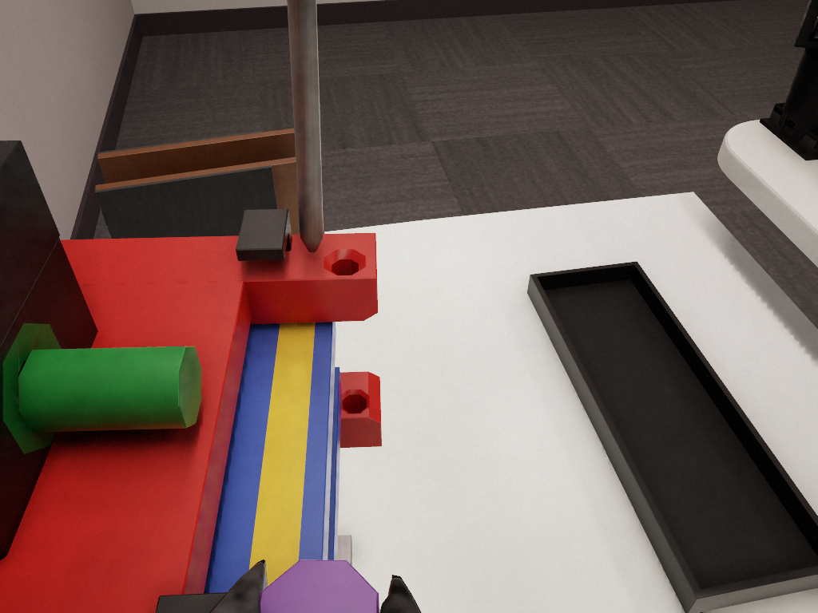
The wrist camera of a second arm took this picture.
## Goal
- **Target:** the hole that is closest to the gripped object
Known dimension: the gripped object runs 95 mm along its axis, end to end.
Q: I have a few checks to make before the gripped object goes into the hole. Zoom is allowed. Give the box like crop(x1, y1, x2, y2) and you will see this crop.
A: crop(200, 110, 390, 300)
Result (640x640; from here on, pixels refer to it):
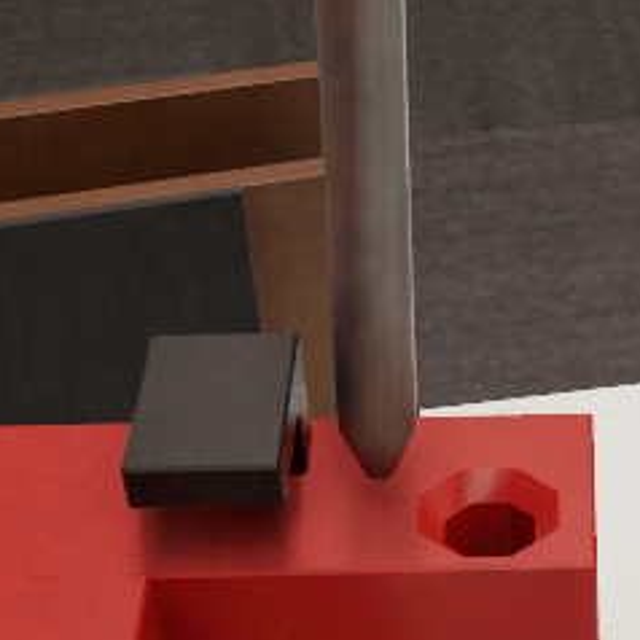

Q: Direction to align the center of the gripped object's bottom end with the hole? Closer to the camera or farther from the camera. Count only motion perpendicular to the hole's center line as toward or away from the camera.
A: closer

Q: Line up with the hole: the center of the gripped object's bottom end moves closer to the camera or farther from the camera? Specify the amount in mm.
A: closer, 4.2 mm

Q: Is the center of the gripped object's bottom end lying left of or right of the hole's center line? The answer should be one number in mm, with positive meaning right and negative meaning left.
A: -8.5

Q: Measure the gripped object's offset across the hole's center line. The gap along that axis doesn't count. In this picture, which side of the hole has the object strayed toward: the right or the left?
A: It has strayed toward the left.

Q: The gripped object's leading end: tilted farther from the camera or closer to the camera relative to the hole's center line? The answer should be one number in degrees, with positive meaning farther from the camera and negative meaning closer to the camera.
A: -3

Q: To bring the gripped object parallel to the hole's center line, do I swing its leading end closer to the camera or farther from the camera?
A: farther
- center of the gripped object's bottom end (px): (380, 474)
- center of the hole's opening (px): (488, 511)
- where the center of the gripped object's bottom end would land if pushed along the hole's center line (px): (381, 488)
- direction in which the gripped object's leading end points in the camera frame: [-0.05, 0.77, 0.63]
